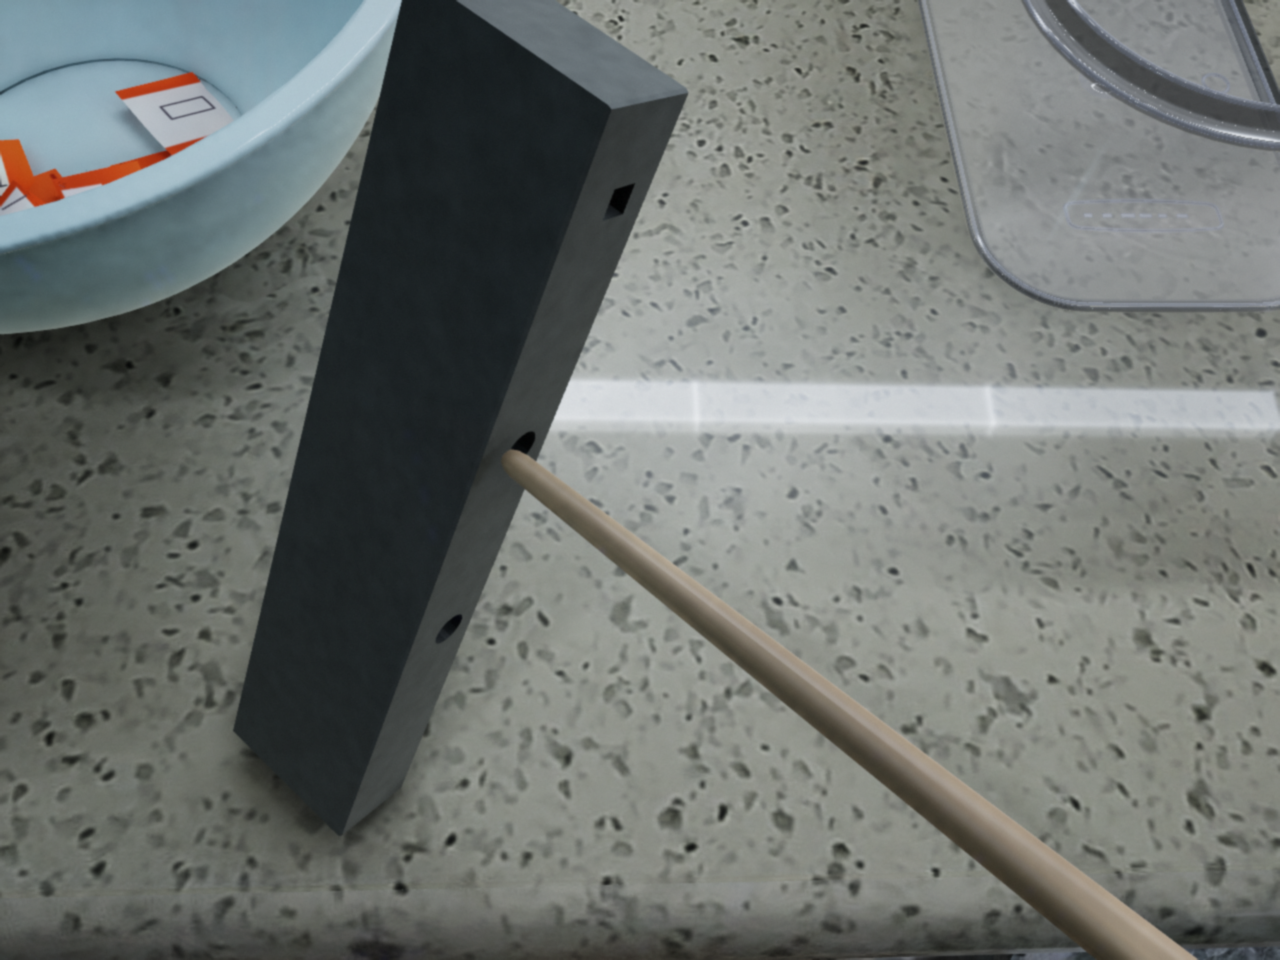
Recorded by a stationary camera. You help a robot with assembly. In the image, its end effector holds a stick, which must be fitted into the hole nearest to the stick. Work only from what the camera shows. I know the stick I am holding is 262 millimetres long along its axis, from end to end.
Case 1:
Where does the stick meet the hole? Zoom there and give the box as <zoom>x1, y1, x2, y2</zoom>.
<zoom>420, 350, 710, 640</zoom>
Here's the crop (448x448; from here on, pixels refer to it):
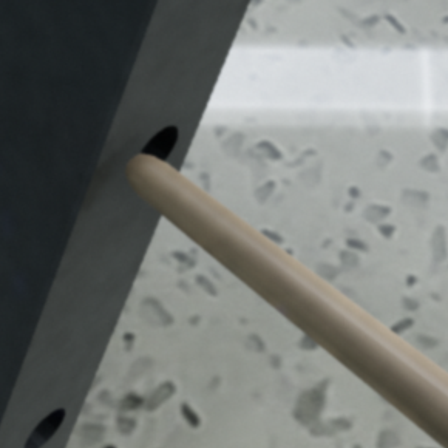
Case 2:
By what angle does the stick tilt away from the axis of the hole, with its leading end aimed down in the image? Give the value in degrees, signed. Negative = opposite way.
1
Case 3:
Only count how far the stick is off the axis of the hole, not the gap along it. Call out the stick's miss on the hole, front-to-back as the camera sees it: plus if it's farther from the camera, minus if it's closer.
-7.9 mm
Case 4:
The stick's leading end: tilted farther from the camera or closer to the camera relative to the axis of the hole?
farther
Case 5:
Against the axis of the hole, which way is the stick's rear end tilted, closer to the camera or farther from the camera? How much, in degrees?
8° closer
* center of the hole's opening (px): (155, 152)
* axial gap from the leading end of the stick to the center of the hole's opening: 2.0 mm
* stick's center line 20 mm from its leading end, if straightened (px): (308, 307)
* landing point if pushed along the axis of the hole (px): (115, 149)
